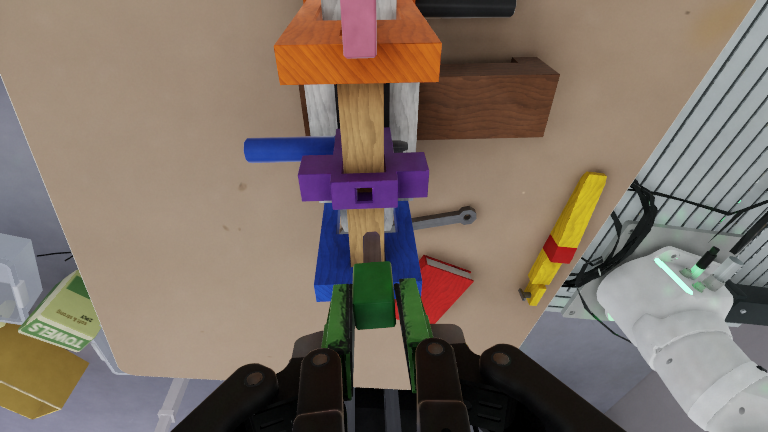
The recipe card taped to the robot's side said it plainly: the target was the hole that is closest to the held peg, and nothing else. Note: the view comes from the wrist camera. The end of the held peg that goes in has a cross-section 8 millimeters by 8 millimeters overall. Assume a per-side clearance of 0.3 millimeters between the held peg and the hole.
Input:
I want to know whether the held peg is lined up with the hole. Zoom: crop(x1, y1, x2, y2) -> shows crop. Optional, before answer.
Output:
crop(320, 160, 450, 290)
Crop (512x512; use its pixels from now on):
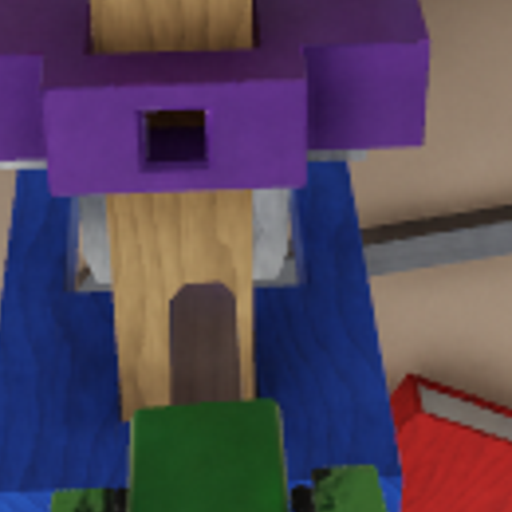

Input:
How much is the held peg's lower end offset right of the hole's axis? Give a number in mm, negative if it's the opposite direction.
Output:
+3

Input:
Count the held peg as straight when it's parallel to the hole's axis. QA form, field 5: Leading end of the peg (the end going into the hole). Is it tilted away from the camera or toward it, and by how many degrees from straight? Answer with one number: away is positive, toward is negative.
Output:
4°

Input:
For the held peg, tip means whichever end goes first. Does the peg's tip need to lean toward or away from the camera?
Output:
It needs to lean toward the camera.

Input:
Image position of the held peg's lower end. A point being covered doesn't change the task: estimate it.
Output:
x=204, y=297

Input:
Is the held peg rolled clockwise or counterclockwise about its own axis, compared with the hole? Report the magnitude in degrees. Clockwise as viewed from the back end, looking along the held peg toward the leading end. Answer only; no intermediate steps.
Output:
counterclockwise, 3 degrees

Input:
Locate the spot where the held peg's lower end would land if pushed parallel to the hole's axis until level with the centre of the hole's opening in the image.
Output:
x=199, y=171

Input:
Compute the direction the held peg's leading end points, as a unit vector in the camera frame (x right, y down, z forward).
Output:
[-0.05, -0.55, 0.83]

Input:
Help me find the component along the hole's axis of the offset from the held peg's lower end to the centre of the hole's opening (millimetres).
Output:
27 mm

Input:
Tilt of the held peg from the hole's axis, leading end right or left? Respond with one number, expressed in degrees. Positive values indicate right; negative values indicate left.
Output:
0

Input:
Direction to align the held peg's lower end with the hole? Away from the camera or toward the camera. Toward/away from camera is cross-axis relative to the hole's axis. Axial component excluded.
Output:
toward

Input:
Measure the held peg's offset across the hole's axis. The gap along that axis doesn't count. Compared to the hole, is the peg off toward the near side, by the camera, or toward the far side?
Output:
Toward the far side, 5 mm.

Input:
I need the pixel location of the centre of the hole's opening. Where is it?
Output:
x=175, y=139

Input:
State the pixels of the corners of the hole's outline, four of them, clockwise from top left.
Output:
x=140, y=112, x=209, y=110, x=210, y=166, x=143, y=168

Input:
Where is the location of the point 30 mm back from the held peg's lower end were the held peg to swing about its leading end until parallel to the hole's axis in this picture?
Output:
x=210, y=475
